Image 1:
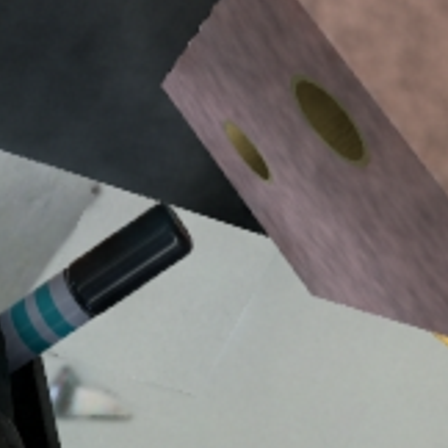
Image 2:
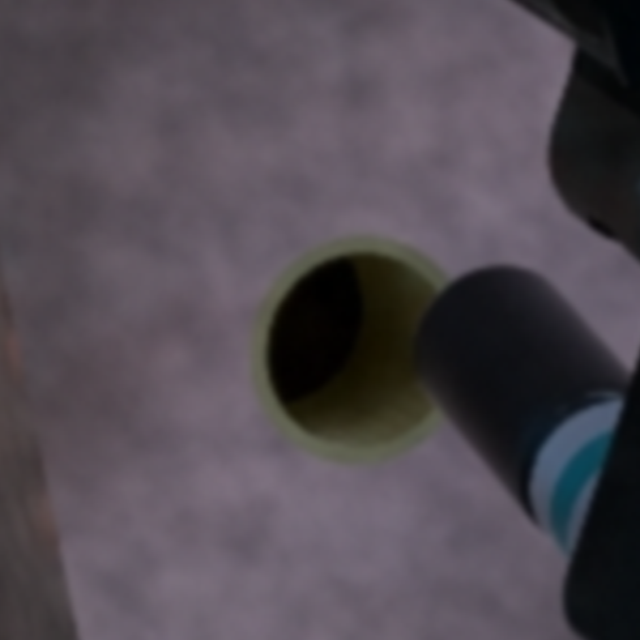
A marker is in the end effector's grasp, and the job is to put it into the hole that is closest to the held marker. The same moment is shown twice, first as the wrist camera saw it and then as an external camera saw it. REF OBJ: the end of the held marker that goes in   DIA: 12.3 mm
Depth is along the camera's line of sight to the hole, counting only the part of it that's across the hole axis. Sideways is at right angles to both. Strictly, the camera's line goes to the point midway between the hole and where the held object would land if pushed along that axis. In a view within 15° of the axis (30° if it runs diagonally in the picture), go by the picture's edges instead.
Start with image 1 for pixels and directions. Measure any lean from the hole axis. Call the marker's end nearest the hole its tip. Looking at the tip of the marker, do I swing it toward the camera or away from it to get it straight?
Away
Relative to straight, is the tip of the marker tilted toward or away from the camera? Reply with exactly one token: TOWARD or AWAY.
TOWARD
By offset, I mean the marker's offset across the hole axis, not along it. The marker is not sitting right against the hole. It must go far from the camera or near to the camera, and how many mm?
Far from the camera, by 3.1 mm.
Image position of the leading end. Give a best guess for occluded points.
(179, 223)
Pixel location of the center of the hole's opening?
(247, 151)
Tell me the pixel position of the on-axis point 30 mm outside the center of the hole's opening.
(138, 232)
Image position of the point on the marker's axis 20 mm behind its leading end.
(103, 276)
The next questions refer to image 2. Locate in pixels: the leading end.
(485, 334)
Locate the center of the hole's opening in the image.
(360, 350)
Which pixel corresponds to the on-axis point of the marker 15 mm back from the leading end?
(556, 416)
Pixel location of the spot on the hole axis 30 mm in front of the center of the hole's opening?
(485, 405)
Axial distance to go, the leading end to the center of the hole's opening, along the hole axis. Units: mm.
22.0 mm
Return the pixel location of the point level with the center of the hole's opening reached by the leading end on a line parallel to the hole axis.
(394, 296)
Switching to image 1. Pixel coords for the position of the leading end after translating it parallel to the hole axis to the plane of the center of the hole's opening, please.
(260, 163)
